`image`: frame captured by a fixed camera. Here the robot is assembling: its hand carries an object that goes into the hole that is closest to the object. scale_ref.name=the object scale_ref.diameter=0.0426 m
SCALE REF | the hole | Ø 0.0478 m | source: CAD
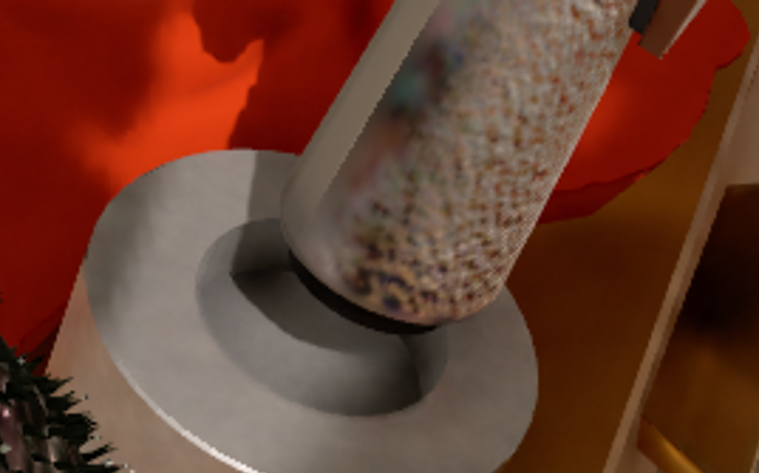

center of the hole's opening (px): (326, 313)
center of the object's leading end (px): (370, 278)
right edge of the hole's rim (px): (444, 372)
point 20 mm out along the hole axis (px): (362, 239)
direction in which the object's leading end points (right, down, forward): [-0.50, 0.67, 0.55]
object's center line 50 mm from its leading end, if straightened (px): (473, 76)
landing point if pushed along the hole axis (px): (360, 299)

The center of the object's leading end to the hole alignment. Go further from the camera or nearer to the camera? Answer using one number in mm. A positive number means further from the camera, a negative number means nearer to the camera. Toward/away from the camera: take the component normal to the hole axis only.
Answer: -7.7

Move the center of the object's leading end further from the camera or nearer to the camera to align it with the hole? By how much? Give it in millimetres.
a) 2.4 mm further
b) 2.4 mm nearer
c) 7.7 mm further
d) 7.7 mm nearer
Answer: d

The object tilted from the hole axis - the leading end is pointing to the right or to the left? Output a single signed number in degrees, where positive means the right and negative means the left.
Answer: -2

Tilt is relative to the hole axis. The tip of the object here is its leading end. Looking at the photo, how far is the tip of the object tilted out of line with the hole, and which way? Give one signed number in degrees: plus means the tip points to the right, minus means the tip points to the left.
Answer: -2°

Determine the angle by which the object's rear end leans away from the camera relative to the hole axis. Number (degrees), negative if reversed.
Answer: 7

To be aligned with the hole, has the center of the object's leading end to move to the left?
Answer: yes

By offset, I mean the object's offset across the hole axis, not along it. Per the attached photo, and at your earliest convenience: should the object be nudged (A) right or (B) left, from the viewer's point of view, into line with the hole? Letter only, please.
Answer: B
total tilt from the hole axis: 8 deg
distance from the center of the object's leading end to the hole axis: 8.8 mm
